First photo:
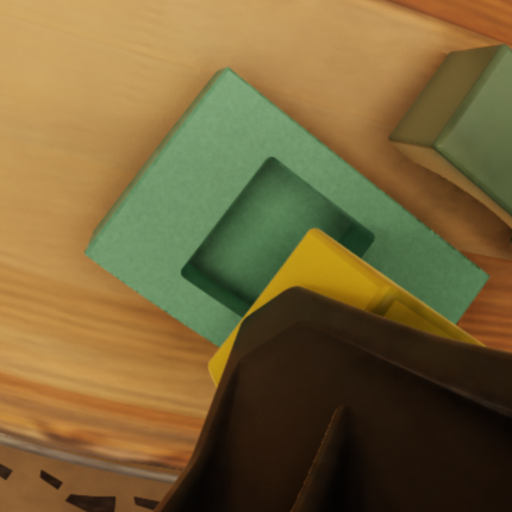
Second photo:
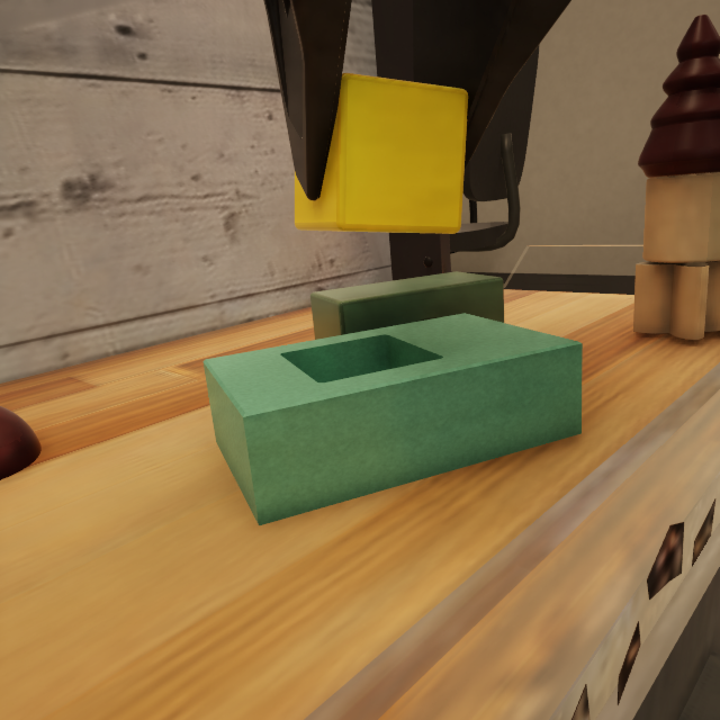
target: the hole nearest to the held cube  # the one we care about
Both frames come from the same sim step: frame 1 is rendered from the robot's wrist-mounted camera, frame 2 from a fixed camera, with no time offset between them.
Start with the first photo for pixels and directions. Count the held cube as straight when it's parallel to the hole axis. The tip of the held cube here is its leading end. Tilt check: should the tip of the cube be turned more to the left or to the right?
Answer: right

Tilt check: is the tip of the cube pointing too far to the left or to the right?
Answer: left

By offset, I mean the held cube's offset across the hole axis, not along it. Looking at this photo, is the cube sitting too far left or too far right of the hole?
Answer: It's sitting too far right.

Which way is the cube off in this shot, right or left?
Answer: It's off to the right.

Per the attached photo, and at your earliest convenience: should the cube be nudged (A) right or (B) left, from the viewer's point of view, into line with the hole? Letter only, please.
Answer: B

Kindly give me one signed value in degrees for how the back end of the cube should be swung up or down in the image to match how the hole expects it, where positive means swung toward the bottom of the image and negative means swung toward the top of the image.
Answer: -4.1°

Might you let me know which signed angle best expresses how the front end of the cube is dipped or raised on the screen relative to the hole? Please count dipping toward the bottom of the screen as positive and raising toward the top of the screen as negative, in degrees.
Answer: -4.1°

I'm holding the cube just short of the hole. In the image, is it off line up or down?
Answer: down
